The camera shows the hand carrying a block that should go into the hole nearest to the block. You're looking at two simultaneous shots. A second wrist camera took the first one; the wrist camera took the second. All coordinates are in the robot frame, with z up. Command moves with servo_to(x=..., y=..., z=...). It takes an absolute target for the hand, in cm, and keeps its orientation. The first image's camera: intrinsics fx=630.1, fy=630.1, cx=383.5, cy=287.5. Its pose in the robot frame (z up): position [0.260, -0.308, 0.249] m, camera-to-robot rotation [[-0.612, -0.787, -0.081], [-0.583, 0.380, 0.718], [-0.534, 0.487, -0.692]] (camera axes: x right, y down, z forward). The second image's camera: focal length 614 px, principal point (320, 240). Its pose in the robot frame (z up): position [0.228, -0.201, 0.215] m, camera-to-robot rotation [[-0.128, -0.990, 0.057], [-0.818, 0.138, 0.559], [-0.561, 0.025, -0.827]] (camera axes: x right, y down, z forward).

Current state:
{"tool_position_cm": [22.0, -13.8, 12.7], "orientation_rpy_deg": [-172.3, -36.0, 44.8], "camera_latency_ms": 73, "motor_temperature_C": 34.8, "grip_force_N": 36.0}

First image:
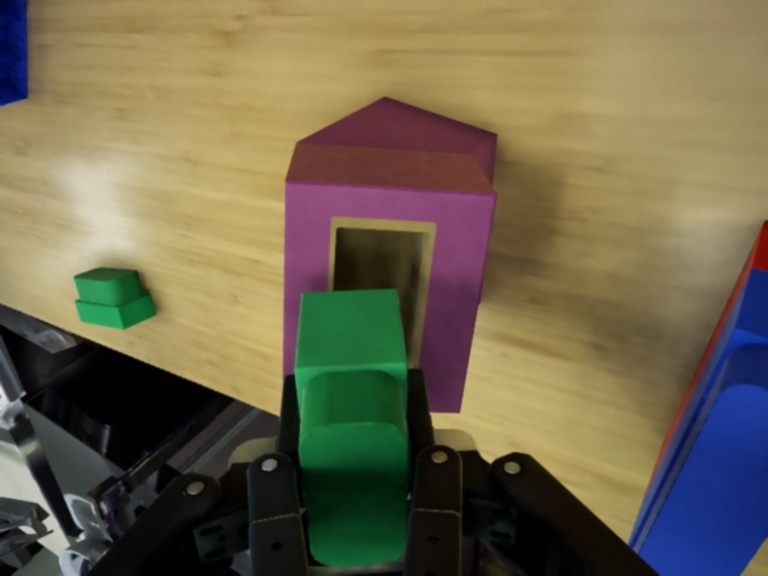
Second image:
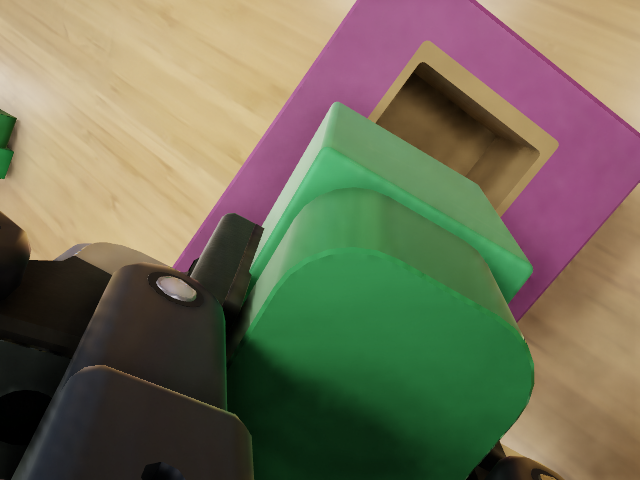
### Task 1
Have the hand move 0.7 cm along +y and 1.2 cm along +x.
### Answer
servo_to(x=23.2, y=-13.1, z=12.7)
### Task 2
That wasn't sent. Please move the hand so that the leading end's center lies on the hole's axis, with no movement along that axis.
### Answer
servo_to(x=22.4, y=-15.2, z=12.0)
